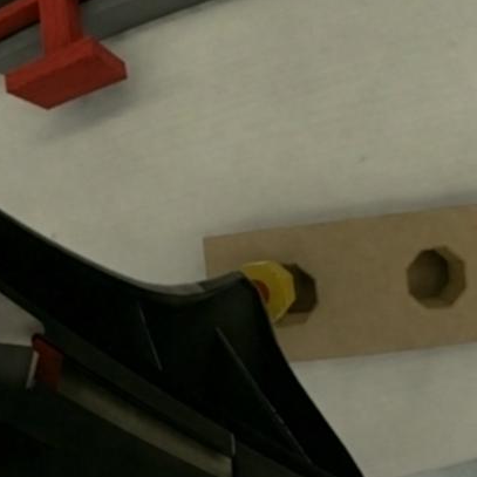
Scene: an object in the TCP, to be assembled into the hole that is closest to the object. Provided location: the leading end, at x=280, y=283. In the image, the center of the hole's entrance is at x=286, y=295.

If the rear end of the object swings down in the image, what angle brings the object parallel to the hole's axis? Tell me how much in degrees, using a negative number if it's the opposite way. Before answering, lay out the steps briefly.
Leading end at x=280, y=283
20 mm back along its center line: x=264, y=290
If it were straight, that would be at x=273, y=287
The difference has a component of 3.6 px down in the image
At about 2.73 px/mm, that's 3.6 / 2.73 = 1.3 mm
Its rear end leans asin(1.3 / 20) = 4° that way, so its leading end points up in the image
Answer: -4

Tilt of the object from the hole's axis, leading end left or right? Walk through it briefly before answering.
Leading end at x=280, y=283
20 mm back along its center line: x=264, y=290
If it were straight, that would be at x=273, y=287
The difference has a component of 8.9 px left
At about 2.7 px/mm, that's 8.9 / 2.7 = 3.3 mm
Its rear end leans asin(3.3 / 20) = 9° that way, so its leading end points right
Answer: right

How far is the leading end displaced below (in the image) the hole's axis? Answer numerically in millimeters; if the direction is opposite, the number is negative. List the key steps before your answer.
Leading end at x=280, y=283, hole at x=286, y=295
Gap along the axis ≈ 4.0 mm
Pushed straight in, it lands at x=282, y=283
Its miss has a component of 12.4 px up in the image
Scale that way ≈ 2.43 px/mm
Offset = 12.4 / 2.43 = 5.1 mm
Answer: -5.1

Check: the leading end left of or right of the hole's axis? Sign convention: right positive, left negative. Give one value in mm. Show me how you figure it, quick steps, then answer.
Leading end at x=280, y=283, hole at x=286, y=295
Gap along the axis ≈ 4.0 mm
Pushed straight in, it lands at x=282, y=283
Its miss has a component of 4.5 px left
Scale that way ≈ 2.42 px/mm
Offset = 4.5 / 2.42 = 1.9 mm
Answer: -1.9

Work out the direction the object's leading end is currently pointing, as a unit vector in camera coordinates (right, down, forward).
[0.35, -0.07, 0.93]

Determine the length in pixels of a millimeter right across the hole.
2.4

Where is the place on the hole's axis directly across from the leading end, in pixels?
x=285, y=296
